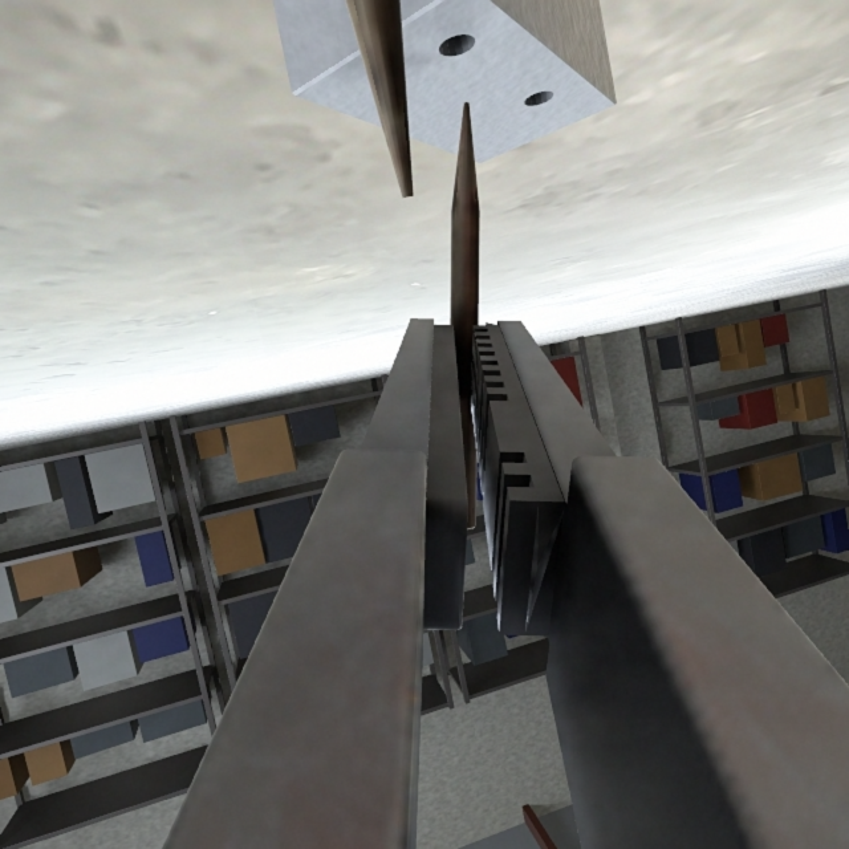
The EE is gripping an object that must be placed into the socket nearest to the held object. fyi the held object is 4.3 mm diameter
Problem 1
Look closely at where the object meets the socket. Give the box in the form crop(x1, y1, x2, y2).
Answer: crop(370, 0, 710, 340)
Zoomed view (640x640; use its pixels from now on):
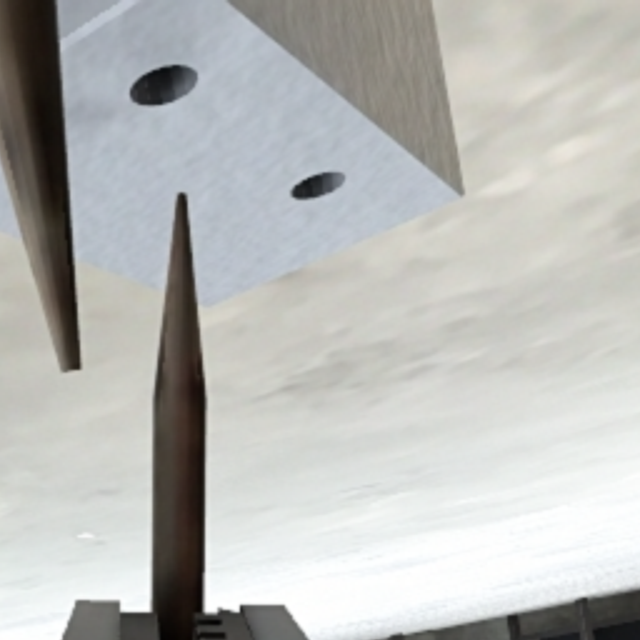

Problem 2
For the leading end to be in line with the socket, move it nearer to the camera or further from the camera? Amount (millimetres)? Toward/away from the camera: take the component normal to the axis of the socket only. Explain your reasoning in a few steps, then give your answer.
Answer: Leading end at x=181, y=194, socket at x=163, y=86
Gap along the axis ≈ 6.8 mm
Pushed straight in, it lands at x=165, y=108
Its miss has a component of 22.2 px further from the camera
Scale that way ≈ 6.54 px/mm
Offset = 22.2 / 6.54 = 3.4 mm
So: Nearer, 3.4 mm
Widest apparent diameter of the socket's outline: 71 px
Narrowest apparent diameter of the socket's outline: 36 px
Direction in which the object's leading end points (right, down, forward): [0.01, -1.00, -0.07]
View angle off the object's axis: 66 deg
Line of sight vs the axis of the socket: 63 deg
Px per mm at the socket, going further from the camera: 6.8
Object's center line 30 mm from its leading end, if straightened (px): x=251, y=565
